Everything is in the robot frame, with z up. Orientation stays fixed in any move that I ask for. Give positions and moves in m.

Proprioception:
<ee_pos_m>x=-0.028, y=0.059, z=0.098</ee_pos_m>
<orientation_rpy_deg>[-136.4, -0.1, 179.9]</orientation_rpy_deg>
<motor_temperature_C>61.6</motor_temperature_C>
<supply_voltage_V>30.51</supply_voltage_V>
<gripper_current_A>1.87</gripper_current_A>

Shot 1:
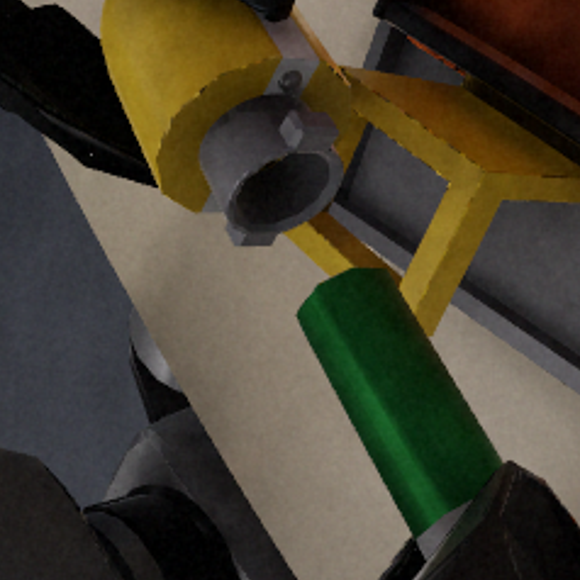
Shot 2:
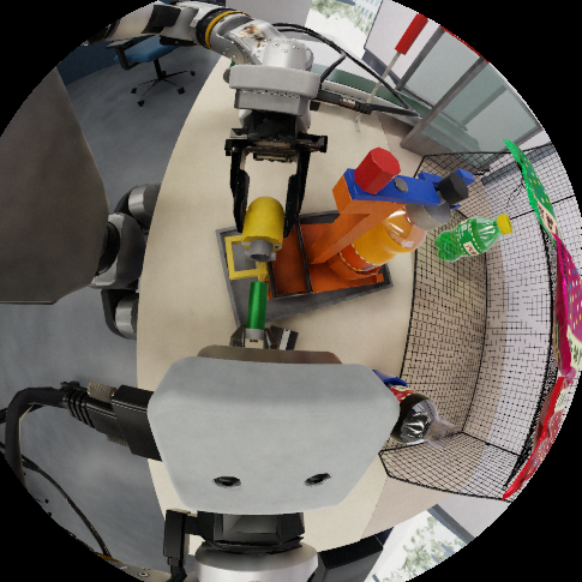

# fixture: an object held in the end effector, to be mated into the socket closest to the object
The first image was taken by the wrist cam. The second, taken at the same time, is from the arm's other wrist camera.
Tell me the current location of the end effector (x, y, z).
x=-0.028, y=0.059, z=0.098
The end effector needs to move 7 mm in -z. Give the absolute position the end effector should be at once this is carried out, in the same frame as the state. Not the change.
x=-0.028, y=0.059, z=0.091
